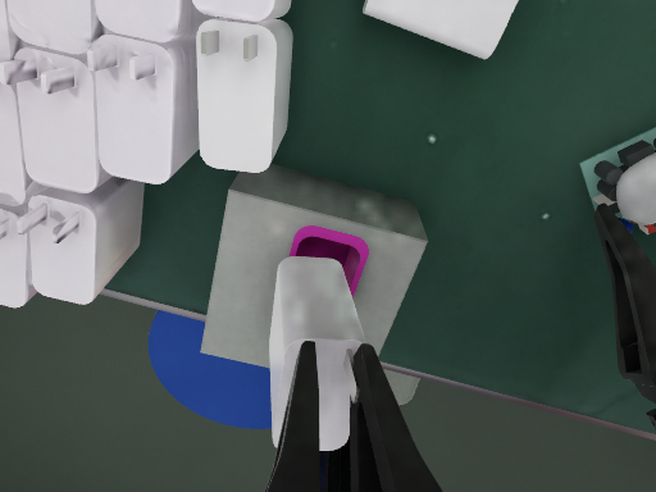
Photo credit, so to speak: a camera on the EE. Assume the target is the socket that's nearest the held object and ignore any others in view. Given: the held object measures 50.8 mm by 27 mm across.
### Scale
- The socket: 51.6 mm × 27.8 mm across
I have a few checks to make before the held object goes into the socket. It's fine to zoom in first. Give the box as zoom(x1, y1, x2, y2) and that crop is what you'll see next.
zoom(80, 132, 440, 492)
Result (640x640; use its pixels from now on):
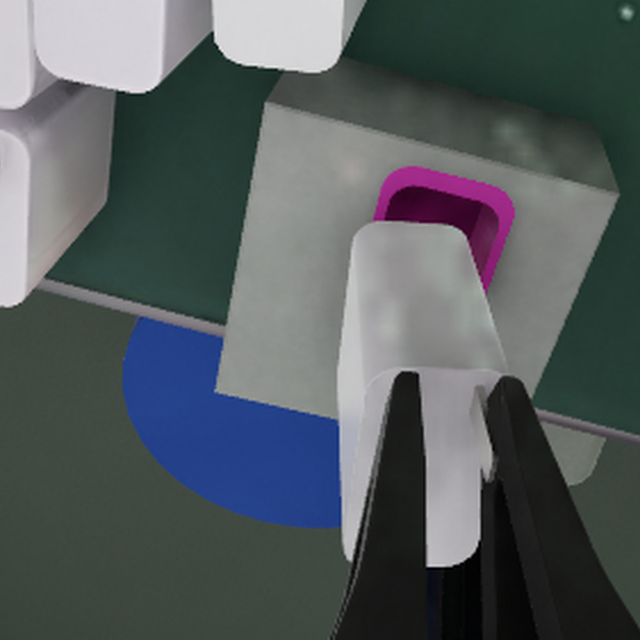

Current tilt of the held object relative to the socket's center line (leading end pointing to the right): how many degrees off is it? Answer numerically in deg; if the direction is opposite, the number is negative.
-10

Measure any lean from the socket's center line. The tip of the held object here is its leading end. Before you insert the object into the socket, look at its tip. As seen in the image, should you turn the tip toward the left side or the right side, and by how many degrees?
The right side, 10 degrees

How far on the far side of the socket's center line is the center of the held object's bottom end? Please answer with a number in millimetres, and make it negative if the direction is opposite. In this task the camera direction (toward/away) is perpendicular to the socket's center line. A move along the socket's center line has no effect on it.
1

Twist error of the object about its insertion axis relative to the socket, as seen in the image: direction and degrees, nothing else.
counterclockwise 6°

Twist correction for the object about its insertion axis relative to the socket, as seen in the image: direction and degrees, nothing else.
clockwise 6°

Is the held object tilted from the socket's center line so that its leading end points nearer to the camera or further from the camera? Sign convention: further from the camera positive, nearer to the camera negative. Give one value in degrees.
1

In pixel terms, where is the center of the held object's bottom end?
(400, 313)

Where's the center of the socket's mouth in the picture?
(424, 279)

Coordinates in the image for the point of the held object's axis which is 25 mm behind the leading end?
(411, 383)

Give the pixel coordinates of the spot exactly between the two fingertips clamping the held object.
(452, 386)

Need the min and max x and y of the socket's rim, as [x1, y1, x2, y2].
[350, 179, 506, 366]

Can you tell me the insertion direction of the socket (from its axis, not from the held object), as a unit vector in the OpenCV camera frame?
[0.03, -0.48, 0.88]

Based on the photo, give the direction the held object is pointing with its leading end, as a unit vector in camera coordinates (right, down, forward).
[-0.14, -0.47, 0.87]

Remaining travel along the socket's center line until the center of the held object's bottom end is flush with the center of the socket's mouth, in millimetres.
14 mm

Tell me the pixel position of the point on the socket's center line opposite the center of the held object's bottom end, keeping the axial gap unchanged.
(420, 312)

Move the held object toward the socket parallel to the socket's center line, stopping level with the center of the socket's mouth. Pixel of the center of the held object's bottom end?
(405, 280)
